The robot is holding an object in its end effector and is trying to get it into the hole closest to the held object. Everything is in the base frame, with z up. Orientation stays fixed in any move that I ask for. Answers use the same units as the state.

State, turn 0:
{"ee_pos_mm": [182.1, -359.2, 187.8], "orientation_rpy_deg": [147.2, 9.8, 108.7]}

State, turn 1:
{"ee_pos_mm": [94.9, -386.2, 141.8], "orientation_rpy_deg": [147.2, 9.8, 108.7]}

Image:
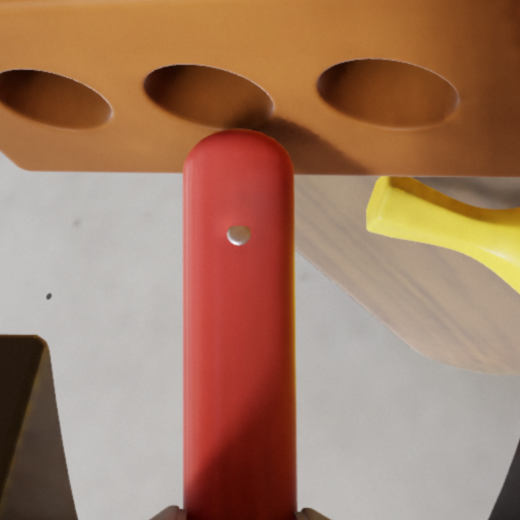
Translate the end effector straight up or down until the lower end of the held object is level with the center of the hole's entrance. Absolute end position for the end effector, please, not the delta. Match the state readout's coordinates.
[94.9, -386.2, 138.4]
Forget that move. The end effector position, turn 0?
[182.1, -359.2, 187.8]
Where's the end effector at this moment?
[94.9, -386.2, 141.8]
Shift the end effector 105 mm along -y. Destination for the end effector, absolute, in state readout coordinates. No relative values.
[94.9, -491.2, 141.8]
